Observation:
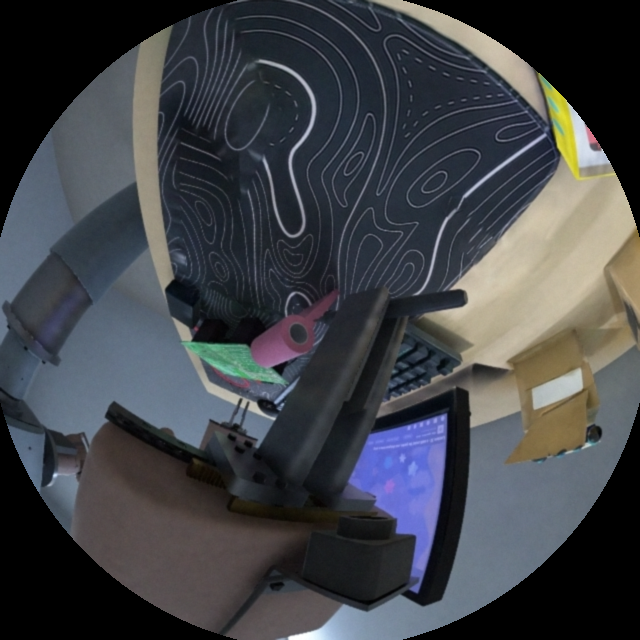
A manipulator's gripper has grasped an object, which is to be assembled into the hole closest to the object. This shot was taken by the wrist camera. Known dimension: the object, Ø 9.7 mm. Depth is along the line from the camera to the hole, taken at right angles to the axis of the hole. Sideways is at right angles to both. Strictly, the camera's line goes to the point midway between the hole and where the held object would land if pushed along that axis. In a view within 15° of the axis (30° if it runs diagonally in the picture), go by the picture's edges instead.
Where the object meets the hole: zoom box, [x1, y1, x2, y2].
[260, 280, 360, 380]
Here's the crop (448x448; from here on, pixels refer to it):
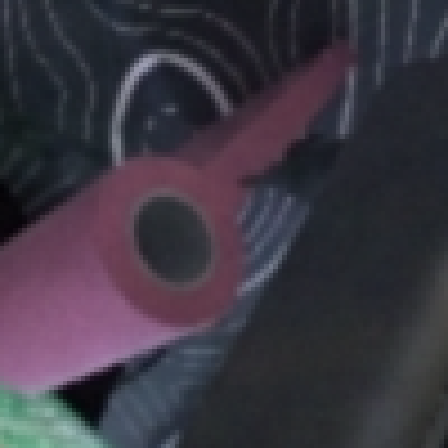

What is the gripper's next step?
Swing the object's tail end 12° up in the image and 12° away from the camera, pivoting on its leading end. Move the object 0.3 cm down in the image. Then guide it straight in.
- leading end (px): x=237, y=183
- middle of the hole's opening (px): x=173, y=239
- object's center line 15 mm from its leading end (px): x=297, y=173
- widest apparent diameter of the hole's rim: 94 px
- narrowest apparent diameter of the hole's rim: 72 px
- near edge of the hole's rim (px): x=141, y=257
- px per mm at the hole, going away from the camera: 4.7
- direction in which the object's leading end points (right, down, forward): [-0.58, 0.09, 0.81]
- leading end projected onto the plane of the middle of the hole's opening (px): x=160, y=226
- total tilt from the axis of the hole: 16°
